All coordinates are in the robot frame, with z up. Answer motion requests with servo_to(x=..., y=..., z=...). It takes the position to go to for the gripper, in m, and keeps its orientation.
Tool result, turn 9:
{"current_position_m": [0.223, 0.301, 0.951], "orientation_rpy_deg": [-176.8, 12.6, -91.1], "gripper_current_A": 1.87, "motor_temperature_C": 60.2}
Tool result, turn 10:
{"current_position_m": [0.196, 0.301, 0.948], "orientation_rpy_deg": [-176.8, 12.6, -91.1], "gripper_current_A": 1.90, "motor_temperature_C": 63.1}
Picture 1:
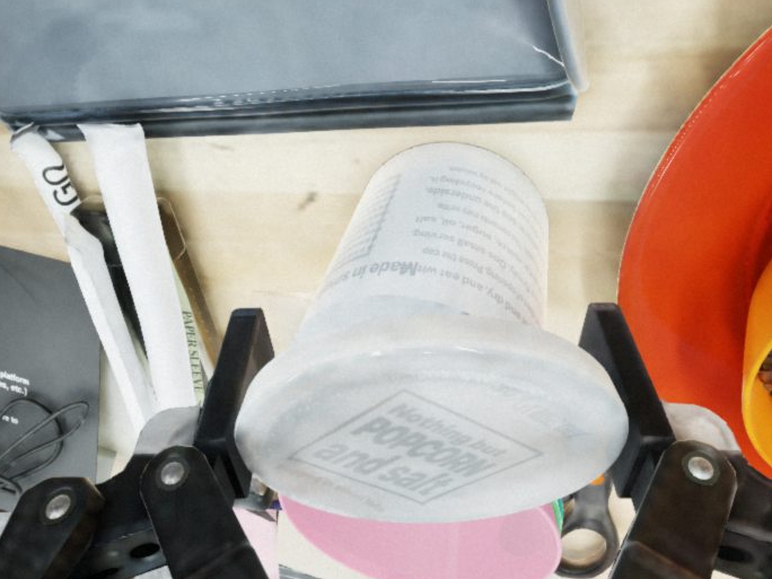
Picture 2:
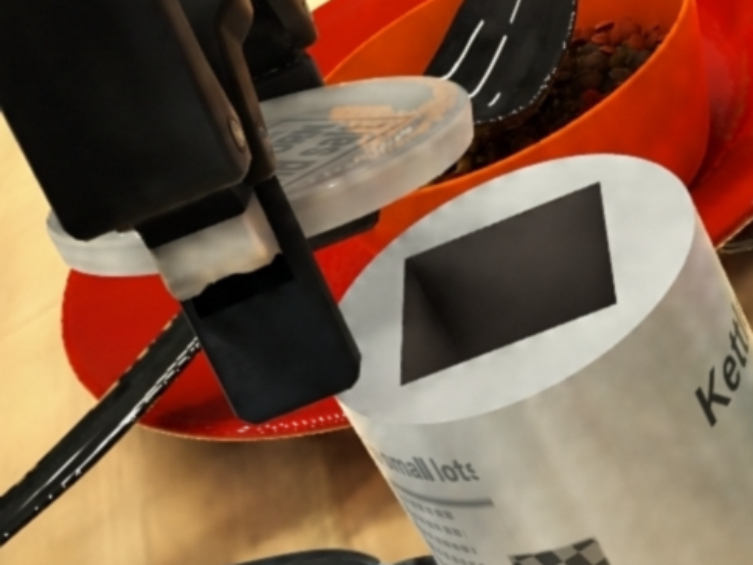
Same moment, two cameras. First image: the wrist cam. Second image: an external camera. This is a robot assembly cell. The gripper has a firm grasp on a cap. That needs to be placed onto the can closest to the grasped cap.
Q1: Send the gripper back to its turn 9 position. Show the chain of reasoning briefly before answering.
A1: Now at [0.196, 0.301, 0.948]
Move by [0.027, 0.000, 0.003]
x: 0.196 + 0.027 = 0.223
y: 0.301 + 0.000 = 0.301
z: 0.948 + 0.003 = 0.951
So: servo_to(x=0.223, y=0.301, z=0.951)
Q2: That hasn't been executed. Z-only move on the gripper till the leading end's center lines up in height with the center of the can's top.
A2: servo_to(x=0.196, y=0.301, z=0.916)
